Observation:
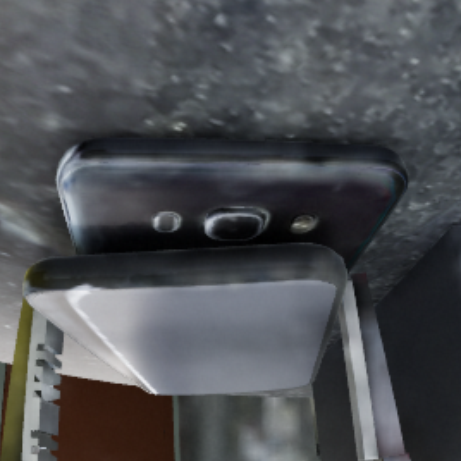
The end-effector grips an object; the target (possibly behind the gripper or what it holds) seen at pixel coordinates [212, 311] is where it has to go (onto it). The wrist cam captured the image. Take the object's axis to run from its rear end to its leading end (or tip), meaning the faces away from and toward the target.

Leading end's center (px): x=211, y=335
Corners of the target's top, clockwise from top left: x=58, y=171, x=416, y=177, x=278, y=364, x=115, y=365
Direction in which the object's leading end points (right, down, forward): [-0.05, -0.77, 0.64]
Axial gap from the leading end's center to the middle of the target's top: 4 mm
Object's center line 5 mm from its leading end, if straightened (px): x=212, y=349
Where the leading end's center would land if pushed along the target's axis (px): x=210, y=323
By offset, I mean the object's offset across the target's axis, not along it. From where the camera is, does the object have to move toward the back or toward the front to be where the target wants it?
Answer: front
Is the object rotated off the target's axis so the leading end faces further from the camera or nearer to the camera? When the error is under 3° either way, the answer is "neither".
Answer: neither
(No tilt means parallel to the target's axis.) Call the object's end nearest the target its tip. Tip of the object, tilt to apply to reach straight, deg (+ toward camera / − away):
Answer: -2°
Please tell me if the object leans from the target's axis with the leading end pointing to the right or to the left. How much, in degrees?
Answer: Right, 1°
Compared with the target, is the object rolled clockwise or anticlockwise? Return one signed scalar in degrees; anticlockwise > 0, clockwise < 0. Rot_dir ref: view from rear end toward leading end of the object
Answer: 12
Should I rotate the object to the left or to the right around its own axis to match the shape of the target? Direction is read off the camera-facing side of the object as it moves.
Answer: Right
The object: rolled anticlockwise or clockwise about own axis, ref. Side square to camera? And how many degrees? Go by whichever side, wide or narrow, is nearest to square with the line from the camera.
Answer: Anticlockwise, 6°
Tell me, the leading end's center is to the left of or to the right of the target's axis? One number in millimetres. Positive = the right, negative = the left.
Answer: -1
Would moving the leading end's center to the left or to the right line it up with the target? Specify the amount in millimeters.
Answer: Right, 1 mm
